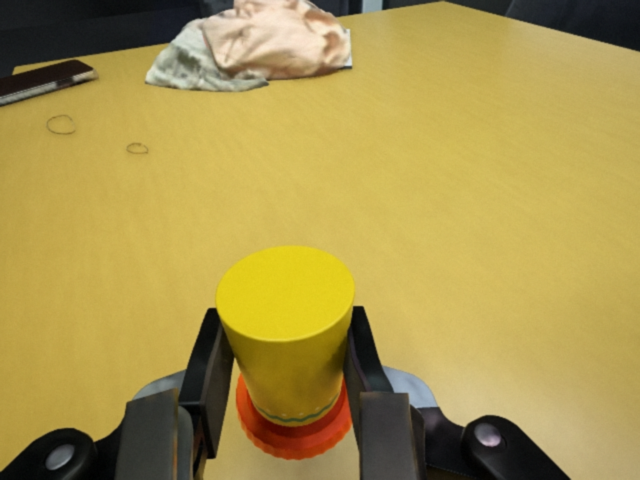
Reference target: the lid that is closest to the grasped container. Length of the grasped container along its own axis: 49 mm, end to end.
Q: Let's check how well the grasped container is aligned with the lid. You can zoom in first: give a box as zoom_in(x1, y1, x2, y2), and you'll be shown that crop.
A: zoom_in(160, 190, 450, 480)
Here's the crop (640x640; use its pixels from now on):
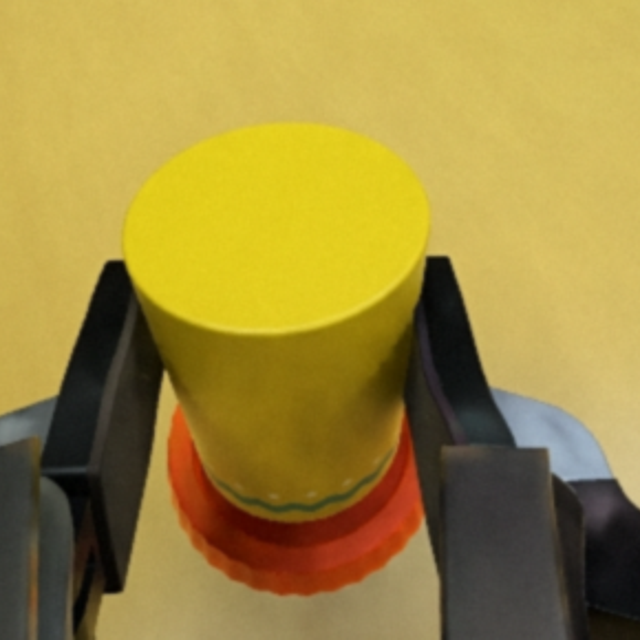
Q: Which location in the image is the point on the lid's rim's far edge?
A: (287, 334)
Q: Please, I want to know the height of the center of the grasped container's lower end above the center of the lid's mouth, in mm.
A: 7 mm
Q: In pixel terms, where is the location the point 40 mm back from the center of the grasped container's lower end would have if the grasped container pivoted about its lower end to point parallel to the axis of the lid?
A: (278, 286)
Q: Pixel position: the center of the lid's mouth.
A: (301, 428)
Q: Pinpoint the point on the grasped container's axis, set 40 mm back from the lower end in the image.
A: (282, 257)
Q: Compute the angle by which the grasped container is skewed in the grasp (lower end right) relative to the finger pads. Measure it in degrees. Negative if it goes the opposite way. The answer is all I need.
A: 3
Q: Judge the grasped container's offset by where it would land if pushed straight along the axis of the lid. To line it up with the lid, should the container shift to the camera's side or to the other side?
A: the other side
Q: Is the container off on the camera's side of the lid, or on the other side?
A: the camera's side
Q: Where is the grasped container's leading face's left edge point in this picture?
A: (197, 442)
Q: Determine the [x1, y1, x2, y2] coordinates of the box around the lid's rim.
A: [194, 333, 411, 545]
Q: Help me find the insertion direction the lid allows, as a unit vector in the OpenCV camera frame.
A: [0.03, 0.73, 0.68]
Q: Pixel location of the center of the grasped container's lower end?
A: (299, 424)
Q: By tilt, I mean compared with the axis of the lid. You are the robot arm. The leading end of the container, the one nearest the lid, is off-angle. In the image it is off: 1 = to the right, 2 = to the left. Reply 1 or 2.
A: 2
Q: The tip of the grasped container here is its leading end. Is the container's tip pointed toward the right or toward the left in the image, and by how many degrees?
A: Toward the left, 2°
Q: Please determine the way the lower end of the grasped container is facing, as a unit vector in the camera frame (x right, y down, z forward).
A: [0.03, 0.82, 0.58]
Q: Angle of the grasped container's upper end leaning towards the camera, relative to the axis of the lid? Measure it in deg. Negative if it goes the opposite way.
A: -7
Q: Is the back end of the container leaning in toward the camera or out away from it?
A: away
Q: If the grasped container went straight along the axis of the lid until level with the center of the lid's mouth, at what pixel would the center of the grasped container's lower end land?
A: (302, 442)
